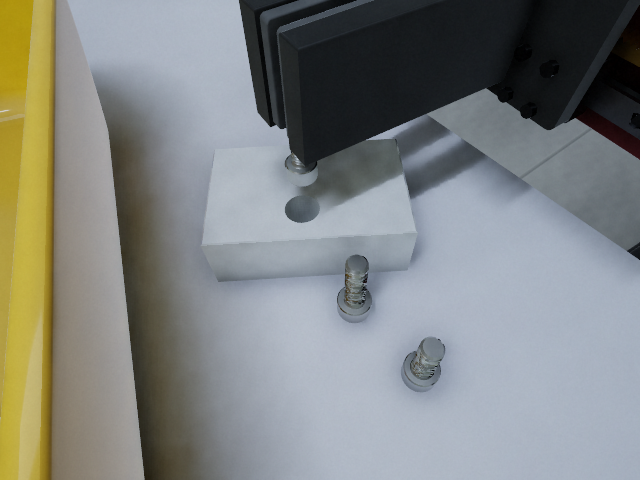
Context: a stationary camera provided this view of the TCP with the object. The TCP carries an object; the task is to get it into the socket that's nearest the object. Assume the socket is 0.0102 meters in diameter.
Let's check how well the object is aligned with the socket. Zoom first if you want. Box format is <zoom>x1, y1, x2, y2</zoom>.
<zoom>230, 140, 340, 250</zoom>
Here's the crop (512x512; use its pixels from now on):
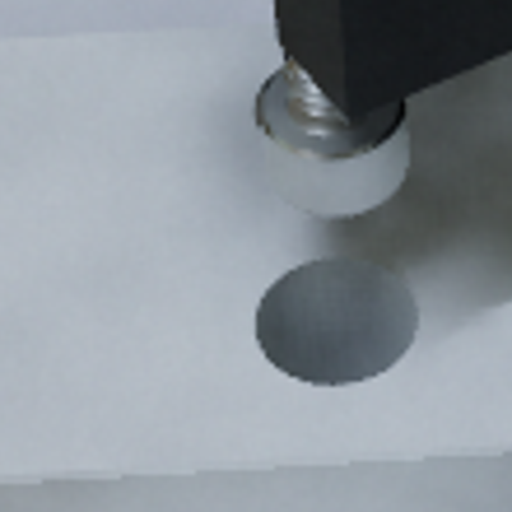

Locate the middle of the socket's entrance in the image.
[336, 320]

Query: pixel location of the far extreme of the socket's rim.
[330, 258]

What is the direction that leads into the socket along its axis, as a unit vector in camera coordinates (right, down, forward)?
[0.03, 0.57, 0.82]

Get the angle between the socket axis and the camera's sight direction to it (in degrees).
39°

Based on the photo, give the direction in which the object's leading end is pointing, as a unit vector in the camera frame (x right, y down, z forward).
[0.03, 0.55, 0.83]

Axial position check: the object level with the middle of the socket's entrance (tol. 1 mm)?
No

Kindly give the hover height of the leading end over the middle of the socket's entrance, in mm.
8.6 mm

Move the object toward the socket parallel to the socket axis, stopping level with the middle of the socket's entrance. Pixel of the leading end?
[347, 262]

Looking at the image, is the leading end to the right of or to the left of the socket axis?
Right

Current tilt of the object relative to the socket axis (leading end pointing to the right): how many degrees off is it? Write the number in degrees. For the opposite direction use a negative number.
0

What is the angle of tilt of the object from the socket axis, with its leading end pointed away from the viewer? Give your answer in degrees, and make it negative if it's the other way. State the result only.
1

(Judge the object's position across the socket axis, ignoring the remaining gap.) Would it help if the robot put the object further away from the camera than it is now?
No

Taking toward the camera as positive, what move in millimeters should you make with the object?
4.6 mm
